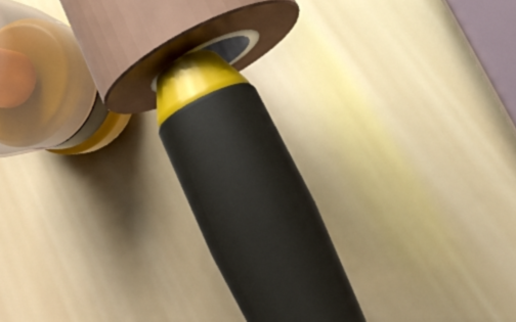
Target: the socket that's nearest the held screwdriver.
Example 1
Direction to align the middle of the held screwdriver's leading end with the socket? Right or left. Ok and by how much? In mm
4.6 mm right

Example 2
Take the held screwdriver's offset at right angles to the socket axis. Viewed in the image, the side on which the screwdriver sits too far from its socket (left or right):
Left

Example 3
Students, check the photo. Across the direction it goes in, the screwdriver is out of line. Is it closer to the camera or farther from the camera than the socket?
Closer

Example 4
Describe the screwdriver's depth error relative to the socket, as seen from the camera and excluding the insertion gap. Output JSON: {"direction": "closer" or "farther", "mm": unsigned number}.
{"direction": "closer", "mm": 12.5}
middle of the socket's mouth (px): (206, 62)
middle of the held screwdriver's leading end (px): (182, 60)
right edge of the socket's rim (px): (250, 39)
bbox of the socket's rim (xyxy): [160, 35, 249, 87]
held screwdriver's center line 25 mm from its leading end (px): (232, 163)
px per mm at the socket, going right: 4.1
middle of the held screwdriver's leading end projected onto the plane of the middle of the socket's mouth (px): (181, 57)
